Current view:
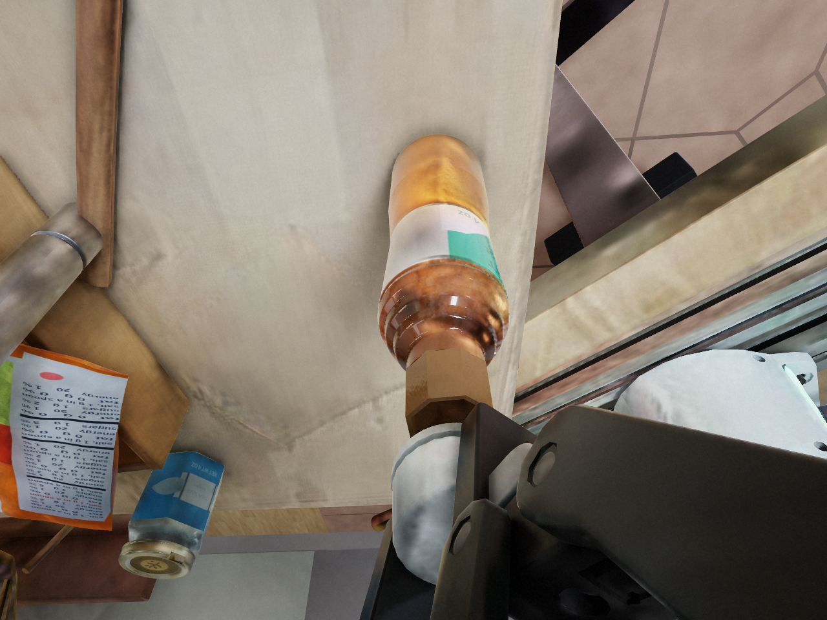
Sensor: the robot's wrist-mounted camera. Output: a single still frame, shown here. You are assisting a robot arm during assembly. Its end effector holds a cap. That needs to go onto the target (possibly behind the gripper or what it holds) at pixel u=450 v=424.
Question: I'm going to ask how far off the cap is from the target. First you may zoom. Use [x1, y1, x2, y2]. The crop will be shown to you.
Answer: [340, 370, 560, 590]
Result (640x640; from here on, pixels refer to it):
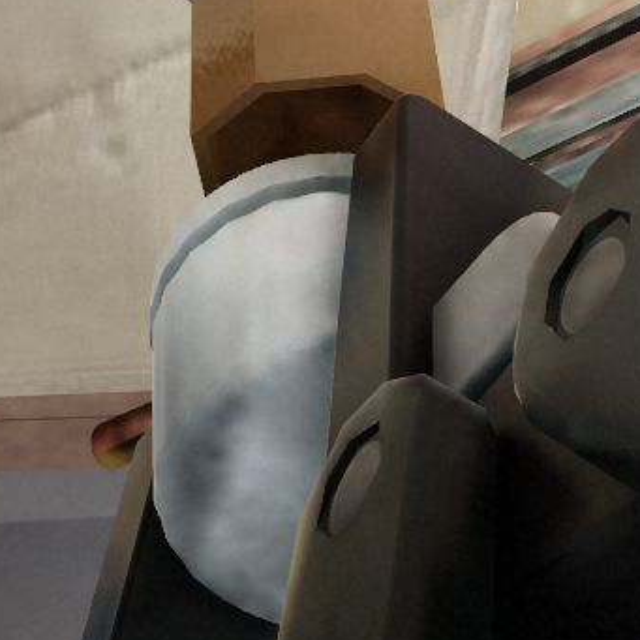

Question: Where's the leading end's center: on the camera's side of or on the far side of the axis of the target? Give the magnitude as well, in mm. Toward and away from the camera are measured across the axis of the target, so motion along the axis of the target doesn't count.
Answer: 0.0 mm

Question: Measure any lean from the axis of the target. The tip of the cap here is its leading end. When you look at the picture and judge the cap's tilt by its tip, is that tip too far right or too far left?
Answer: The tip is too far left.

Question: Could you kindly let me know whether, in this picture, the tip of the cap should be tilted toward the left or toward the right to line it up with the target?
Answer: The tip should be tilted toward the right.

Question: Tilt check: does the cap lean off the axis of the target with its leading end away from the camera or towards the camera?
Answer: away
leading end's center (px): [330, 303]
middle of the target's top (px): [320, 156]
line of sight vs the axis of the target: 55°
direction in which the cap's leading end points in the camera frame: [0.00, -0.36, 0.93]
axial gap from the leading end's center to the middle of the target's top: 14.4 mm
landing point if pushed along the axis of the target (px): [319, 156]
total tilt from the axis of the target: 20°
